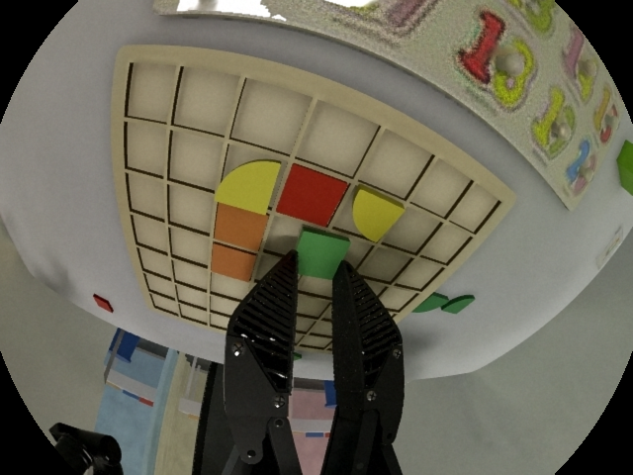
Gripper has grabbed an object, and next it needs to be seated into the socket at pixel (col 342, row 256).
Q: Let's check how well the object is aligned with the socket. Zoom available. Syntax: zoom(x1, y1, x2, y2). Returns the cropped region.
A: zoom(210, 170, 400, 360)
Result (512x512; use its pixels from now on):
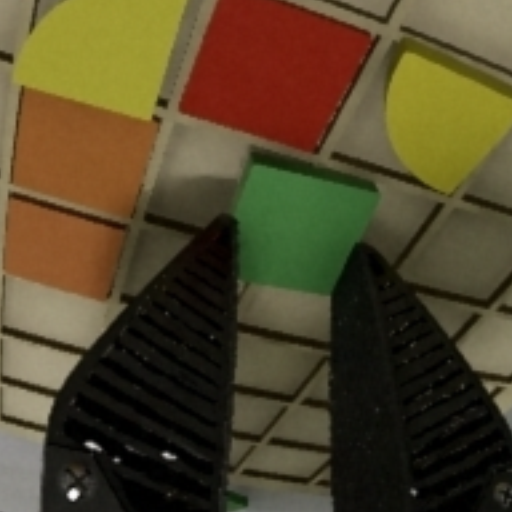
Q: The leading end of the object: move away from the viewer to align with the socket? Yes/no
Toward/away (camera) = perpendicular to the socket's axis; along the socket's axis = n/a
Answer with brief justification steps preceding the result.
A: Leading end at [291, 222], socket at [358, 231]
Gap along the axis ≈ 4.6 mm
Pushed straight in, it lands at [291, 206]
Its miss has a component of 29.7 px toward the viewer
Scale that way ≈ 3.44 px/mm
Offset = 29.7 / 3.44 = 8.6 mm
Final answer: yes
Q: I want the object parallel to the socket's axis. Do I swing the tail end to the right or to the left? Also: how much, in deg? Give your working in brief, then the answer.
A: Leading end at [291, 222]
10 mm back along its center line: [301, 252]
If it were straight, that would be at [292, 258]
The difference has a component of 9.5 px to the right
At about 5.31 px/mm, that's 9.5 / 5.31 = 1.8 mm
Its tail end leans asin(1.8 / 10) = 10° that way, so its leading end points to the left
Final answer: 10° left
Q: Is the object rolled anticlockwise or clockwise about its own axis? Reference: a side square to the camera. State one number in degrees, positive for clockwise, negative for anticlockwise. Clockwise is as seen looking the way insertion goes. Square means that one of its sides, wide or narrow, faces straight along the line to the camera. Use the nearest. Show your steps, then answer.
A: Across its leading end, its midline runs from [228, 208] to [350, 234]
Square to the camera, that would run from [228, 241] to [354, 202]
So it's rolled about 35° clockwise
Final answer: 35
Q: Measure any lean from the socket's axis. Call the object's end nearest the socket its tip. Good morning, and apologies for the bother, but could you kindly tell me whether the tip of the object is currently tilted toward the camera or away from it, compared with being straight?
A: Away
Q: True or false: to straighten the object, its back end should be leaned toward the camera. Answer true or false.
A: false
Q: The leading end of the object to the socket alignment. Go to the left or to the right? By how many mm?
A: 13.6 mm right
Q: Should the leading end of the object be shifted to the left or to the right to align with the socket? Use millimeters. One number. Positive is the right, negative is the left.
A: 13.6
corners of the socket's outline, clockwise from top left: [324, 165], [446, 203], [385, 286], [273, 257]
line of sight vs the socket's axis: 45°
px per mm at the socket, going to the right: 4.6
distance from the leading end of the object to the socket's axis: 16.1 mm
